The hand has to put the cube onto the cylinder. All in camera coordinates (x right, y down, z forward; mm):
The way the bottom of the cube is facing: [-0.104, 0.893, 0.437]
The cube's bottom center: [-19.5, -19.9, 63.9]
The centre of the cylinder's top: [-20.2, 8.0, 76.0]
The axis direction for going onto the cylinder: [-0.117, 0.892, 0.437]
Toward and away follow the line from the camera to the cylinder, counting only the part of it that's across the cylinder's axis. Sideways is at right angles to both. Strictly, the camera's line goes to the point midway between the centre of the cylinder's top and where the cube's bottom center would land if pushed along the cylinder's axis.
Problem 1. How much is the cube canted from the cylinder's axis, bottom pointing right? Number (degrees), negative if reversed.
1
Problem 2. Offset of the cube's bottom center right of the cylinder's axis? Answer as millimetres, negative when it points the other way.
-2.4
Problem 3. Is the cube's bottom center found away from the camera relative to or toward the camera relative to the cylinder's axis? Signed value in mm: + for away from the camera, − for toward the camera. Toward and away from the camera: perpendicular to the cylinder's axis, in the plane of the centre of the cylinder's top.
2.1
